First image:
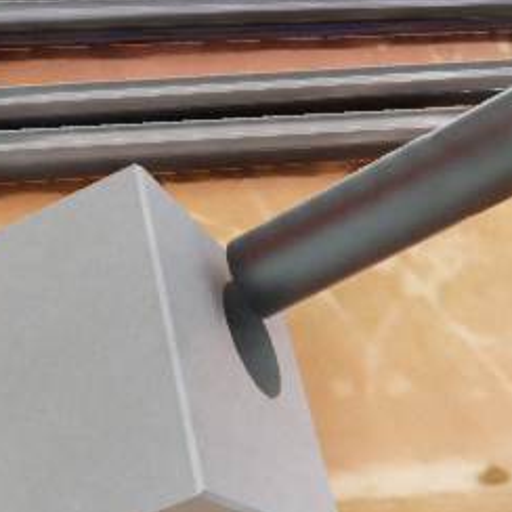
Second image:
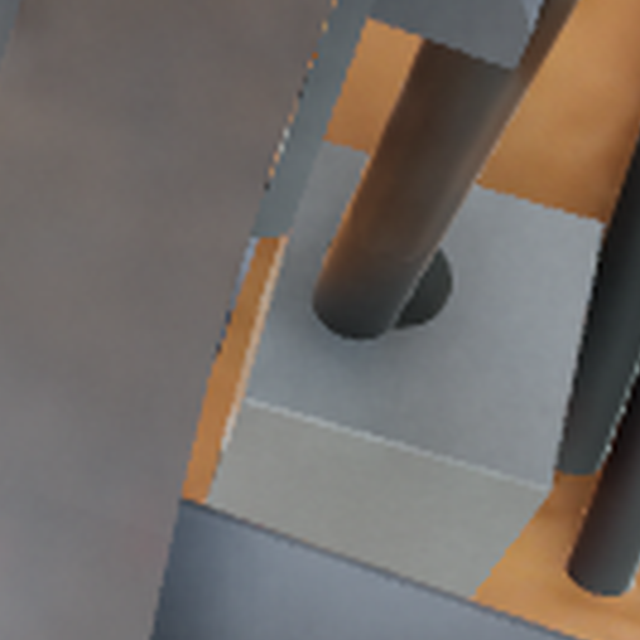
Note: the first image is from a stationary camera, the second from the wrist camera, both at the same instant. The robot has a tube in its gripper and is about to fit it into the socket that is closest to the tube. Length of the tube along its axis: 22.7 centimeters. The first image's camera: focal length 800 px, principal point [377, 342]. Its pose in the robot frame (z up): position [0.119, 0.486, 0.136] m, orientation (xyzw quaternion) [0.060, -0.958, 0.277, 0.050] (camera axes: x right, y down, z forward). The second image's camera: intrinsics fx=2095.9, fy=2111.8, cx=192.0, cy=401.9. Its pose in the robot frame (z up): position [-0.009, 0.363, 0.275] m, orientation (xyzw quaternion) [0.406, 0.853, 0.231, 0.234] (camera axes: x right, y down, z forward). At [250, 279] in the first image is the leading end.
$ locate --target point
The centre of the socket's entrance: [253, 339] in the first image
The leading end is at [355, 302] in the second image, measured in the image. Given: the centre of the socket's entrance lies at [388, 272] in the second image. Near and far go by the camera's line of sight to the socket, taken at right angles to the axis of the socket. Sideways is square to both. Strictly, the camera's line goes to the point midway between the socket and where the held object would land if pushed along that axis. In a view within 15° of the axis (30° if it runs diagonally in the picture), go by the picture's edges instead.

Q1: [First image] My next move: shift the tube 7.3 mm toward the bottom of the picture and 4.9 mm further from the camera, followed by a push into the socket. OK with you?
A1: No. Swing the tube's tail end 3 deg toward the bottom of the picture and 6 deg further from the camera, pivoting on its leading end. Then make that move, and slide it straight in.
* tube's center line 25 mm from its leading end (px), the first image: [425, 187]
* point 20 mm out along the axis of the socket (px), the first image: [389, 281]
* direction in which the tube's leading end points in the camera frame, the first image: [-0.87, 0.41, 0.26]
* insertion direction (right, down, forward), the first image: [-0.91, 0.38, 0.15]
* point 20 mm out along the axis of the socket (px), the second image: [421, 196]
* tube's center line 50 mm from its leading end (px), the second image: [437, 138]
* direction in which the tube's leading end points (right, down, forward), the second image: [-0.10, 0.30, 0.95]
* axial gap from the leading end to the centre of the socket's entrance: 4.4 mm
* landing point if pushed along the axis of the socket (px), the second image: [348, 317]
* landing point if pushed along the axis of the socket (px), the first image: [219, 292]
